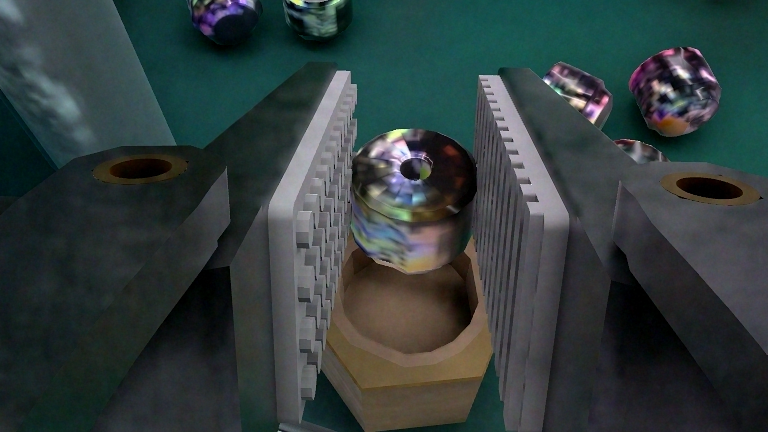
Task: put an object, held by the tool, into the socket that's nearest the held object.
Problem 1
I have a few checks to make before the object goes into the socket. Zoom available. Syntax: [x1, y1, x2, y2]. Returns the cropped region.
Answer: [290, 130, 570, 410]
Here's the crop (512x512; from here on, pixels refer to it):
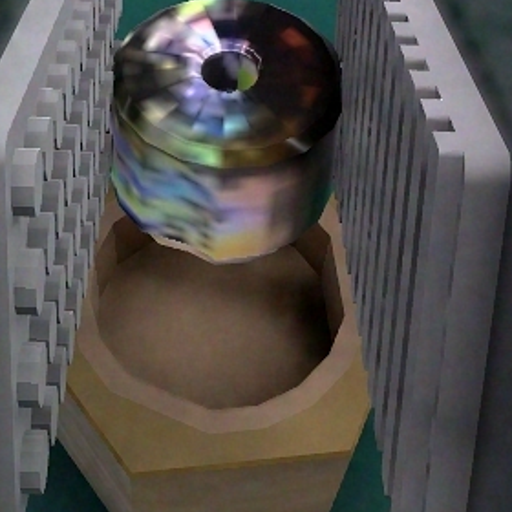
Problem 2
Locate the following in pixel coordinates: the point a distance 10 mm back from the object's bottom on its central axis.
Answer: (224, 127)
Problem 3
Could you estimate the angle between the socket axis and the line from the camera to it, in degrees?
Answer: 24
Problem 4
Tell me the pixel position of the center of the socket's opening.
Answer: (218, 286)
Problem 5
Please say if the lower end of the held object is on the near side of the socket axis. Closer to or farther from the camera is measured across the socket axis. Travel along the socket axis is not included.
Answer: No
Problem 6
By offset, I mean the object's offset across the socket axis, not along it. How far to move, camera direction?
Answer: 0.7 mm toward the camera.
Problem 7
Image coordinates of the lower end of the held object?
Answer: (218, 204)
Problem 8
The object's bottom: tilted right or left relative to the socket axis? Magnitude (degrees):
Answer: 1° left
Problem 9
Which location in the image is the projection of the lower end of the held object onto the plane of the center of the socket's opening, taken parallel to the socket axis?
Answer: (213, 280)
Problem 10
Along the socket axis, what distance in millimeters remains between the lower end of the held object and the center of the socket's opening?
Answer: 16.3 mm
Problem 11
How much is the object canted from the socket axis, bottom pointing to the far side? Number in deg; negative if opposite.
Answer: -11
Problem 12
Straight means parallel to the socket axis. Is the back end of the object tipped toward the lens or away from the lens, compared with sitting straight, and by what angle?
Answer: Away from the lens, 11°
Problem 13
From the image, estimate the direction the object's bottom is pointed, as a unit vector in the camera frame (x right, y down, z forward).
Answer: [-0.02, 0.65, 0.76]
